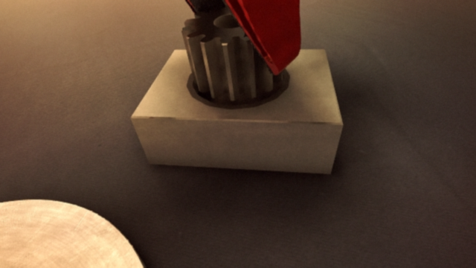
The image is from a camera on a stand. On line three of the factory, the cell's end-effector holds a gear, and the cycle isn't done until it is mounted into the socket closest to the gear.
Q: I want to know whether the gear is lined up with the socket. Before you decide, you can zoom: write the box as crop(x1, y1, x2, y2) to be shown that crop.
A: crop(170, 0, 330, 160)
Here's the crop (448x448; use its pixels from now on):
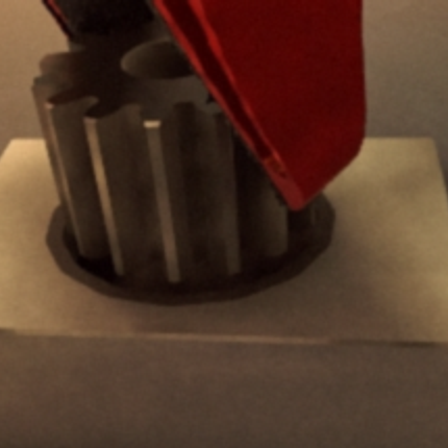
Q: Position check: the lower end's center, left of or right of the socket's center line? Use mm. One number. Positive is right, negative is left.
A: 1
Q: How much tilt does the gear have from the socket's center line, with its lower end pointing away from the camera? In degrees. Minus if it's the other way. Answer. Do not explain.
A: 1
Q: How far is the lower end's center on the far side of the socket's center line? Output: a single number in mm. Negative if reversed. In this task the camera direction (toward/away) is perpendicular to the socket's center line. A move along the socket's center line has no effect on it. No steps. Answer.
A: -2
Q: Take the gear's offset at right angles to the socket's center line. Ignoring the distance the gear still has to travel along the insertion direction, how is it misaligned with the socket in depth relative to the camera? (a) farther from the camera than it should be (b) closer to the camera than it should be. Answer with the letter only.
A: b
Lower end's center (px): (192, 207)
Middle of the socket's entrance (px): (189, 218)
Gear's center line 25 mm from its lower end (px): (174, 58)
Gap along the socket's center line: 3 mm
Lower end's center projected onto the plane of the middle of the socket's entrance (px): (193, 224)
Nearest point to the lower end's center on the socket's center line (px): (188, 201)
